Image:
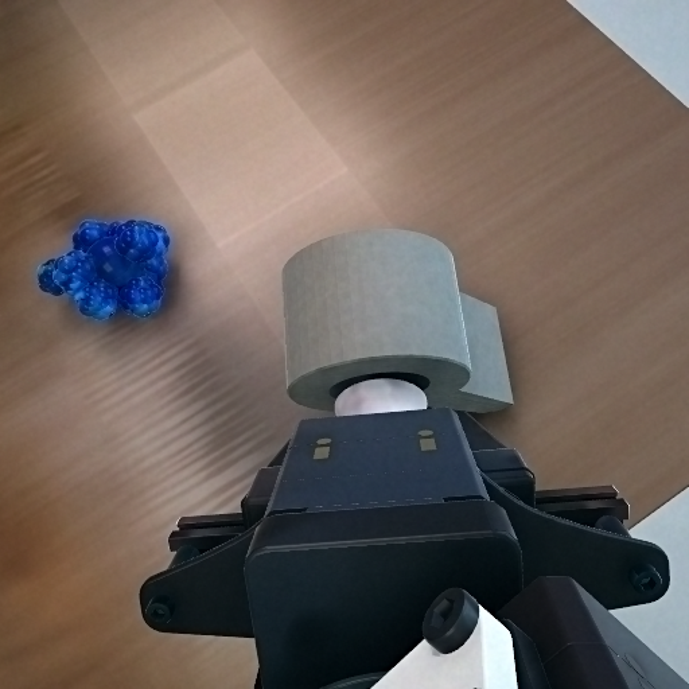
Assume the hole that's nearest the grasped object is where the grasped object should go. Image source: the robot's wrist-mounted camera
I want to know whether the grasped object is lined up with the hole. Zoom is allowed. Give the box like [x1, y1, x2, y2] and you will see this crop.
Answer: [260, 310, 470, 520]
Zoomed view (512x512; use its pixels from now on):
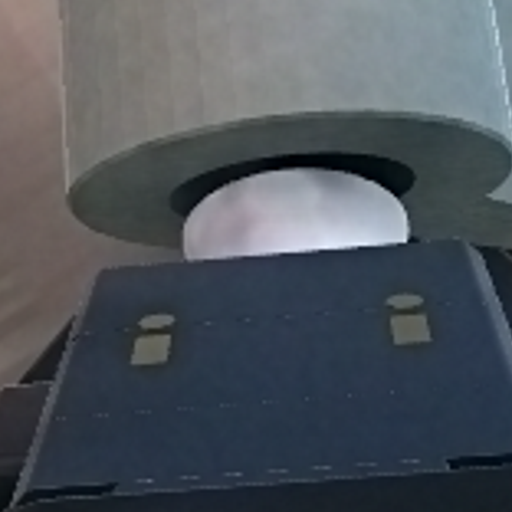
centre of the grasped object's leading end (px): (294, 231)
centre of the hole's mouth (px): (291, 192)
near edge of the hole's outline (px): (287, 154)
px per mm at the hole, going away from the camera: 2.2
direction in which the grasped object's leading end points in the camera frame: [-0.03, -0.79, 0.62]
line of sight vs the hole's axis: 74°
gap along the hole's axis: 4.5 mm
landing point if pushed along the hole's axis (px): (291, 197)
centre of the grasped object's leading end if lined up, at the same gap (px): (295, 225)
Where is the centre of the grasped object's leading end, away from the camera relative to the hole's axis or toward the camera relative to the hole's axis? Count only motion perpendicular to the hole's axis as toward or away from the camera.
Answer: away
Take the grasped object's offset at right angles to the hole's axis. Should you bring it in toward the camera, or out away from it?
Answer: In toward the camera
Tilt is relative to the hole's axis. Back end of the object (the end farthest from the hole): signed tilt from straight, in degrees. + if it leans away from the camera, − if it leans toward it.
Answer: -17°
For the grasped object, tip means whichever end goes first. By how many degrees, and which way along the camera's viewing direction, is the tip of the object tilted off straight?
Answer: 17° away from the camera
